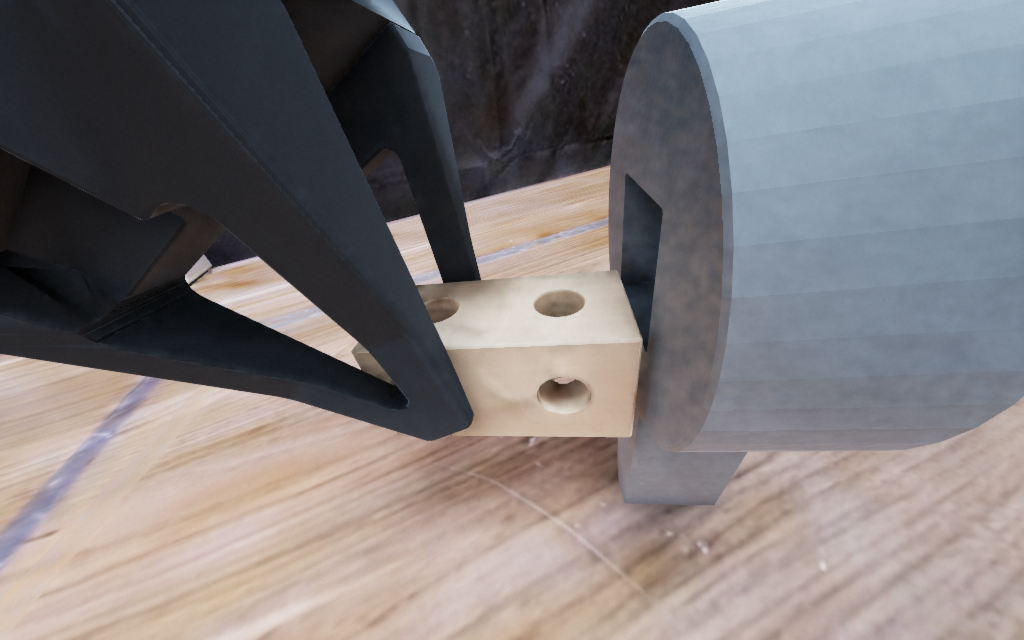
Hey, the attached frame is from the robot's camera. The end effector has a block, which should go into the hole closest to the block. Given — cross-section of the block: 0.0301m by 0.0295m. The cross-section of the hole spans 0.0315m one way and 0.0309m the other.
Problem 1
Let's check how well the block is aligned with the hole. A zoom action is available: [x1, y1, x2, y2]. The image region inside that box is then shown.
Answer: [220, 30, 830, 640]
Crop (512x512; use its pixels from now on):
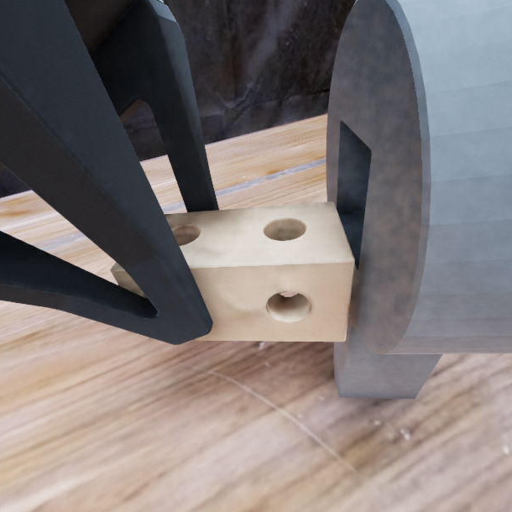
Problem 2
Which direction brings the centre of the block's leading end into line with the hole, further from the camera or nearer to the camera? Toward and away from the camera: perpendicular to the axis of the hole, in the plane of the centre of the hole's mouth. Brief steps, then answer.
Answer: Leading end at x=339, y=268, hole at x=348, y=191
Gap along the axis ≈ 3.0 mm
Pushed straight in, it lands at x=350, y=267
Its miss has a component of 3.6 px further from the camera
Scale that way ≈ 0.8 px/mm
Offset = 3.6 / 0.8 = 4.5 mm
Final answer: Nearer
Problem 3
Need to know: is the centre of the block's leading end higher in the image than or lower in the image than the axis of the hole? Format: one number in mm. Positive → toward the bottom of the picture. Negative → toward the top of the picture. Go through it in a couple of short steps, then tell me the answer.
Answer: Leading end at x=339, y=268, hole at x=348, y=191
Gap along the axis ≈ 3.0 mm
Pushed straight in, it lands at x=350, y=267
Its miss has a component of 76.0 px toward the bottom of the picture
Scale that way ≈ 3.51 px/mm
Offset = 76.0 / 3.51 = 21.7 mm
Final answer: 21.7
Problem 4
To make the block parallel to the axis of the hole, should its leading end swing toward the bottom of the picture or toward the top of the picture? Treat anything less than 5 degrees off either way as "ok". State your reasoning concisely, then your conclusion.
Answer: Leading end at x=339, y=268
30 mm back along its center line: x=240, y=271
If it were straight, that would be at x=240, y=273
The difference has a component of 1.9 px toward the top of the picture
At about 3.17 px/mm, that's 1.9 / 3.17 = 0.6 mm
Its back end leans asin(0.6 / 30) = 1° that way, so its leading end points toward the bottom of the picture
Final answer: ok
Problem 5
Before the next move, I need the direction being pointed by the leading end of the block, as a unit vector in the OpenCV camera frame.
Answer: [0.98, -0.05, -0.17]
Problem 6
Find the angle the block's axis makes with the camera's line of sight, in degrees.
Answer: 81 degrees
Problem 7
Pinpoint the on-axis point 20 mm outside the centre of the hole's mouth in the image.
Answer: x=276, y=199
